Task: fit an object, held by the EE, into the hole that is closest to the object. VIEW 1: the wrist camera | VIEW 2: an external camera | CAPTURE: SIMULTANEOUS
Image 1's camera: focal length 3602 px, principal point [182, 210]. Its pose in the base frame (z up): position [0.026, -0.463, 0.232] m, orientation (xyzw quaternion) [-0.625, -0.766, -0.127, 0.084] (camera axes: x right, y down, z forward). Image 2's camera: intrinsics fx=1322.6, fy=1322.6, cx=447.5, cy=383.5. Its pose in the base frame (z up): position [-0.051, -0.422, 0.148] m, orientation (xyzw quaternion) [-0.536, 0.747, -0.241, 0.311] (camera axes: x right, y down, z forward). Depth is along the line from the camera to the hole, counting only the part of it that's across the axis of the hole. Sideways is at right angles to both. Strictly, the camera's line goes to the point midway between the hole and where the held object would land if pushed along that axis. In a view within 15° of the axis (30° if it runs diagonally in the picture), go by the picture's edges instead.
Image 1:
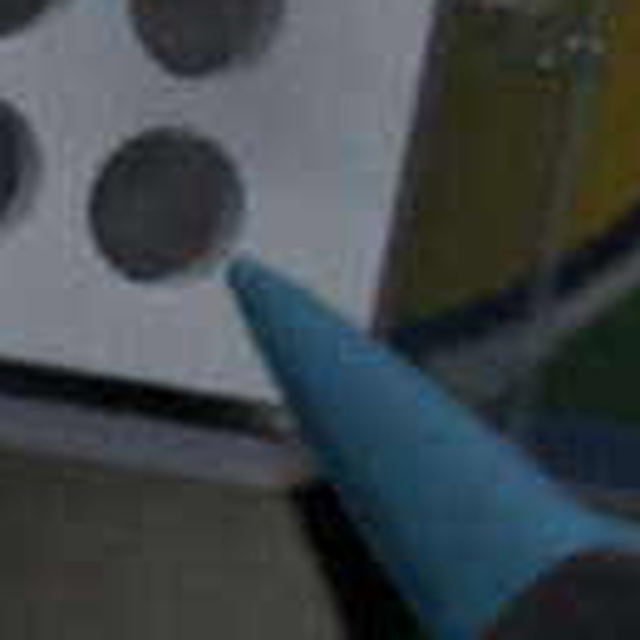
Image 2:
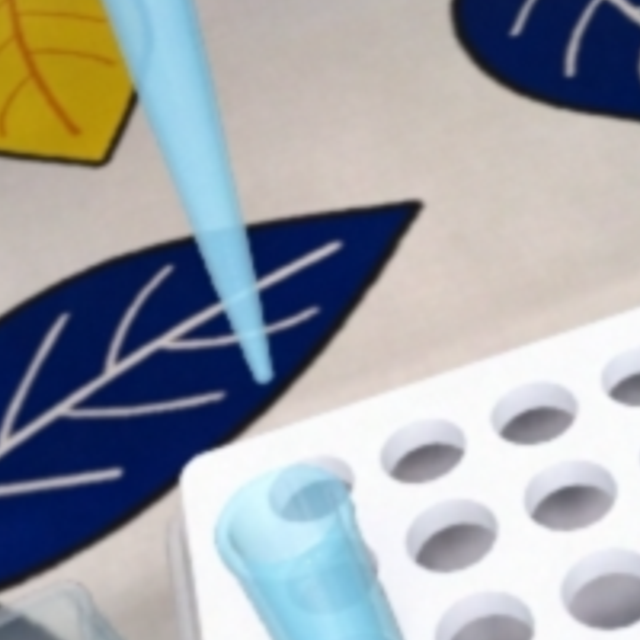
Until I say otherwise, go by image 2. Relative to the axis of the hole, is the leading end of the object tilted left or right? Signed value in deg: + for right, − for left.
-5
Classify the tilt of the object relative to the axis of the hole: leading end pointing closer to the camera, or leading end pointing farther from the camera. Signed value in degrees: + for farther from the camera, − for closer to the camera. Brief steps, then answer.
Leading end at [264, 377]
30 mm back along its center line: [160, 38]
If it were straight, that would be at [131, 72]
The difference has a component of 26.2 px farther from the camera
At about 6.71 px/mm, that's 26.2 / 6.71 = 3.9 mm
Its rear end leans asin(3.9 / 30) = 7° that way, so its leading end points closer to the camera
Answer: -7
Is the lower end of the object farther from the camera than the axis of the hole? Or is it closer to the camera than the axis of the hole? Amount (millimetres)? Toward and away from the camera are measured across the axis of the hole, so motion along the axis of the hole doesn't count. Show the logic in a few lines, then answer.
Image 2: leading end at [264, 377], hole at [310, 486]
Image 1: leading end at [240, 270], hole at [167, 211]
Let g be the gap along the axis, d the offset away from image 2's camera, and s the offset to the right in image 2
s ≈ 0.1 mm
In image 2 it looks 9.9 mm out along the axis: 0.7 g + 0.72 d = 9.9
In image 1 it looks 1.6 mm across the axis (down is positive): 0.97 d + 0.24 s = 1.6
Solving: g = 12.5 mm, d = 1.6 mm
Answer: farther, 1.6 mm
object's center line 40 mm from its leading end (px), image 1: [467, 528]
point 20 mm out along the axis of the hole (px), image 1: [296, 252]
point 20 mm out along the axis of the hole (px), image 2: [240, 324]
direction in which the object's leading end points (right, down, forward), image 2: [0.17, 0.80, 0.58]
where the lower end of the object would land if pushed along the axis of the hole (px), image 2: [306, 474]
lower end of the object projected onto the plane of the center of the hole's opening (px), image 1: [163, 243]
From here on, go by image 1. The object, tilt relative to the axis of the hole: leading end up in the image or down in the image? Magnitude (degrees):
up, 9°
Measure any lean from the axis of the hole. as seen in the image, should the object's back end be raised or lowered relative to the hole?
it should be raised.
